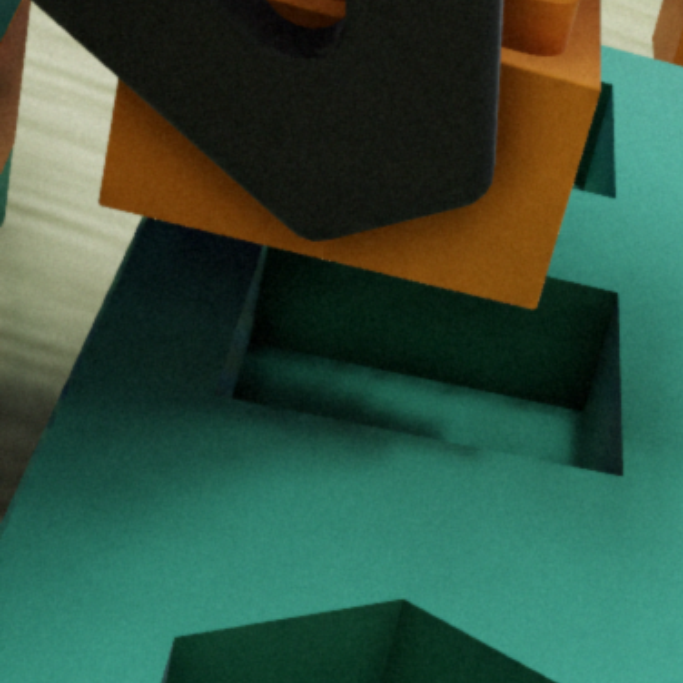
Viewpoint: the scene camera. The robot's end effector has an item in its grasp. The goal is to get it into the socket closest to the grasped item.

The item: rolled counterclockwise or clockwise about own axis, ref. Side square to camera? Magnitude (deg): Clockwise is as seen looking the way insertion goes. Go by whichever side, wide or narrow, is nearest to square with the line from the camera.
clockwise, 0.8°
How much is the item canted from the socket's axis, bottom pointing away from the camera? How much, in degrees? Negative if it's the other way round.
+0.4
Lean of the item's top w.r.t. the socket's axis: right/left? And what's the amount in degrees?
right, 0.9°
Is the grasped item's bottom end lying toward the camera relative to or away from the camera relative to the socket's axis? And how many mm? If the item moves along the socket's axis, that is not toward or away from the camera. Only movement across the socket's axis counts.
toward, 3.8 mm
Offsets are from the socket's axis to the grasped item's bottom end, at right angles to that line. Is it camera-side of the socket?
Yes.
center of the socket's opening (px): [439, 338]
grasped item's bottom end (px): [348, 170]
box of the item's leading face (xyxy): [97, 44, 546, 311]
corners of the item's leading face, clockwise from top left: [180, 44], [546, 142], [536, 311], [97, 205]
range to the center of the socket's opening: 17.0 cm
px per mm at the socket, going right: 11.6
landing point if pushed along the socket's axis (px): [314, 332]
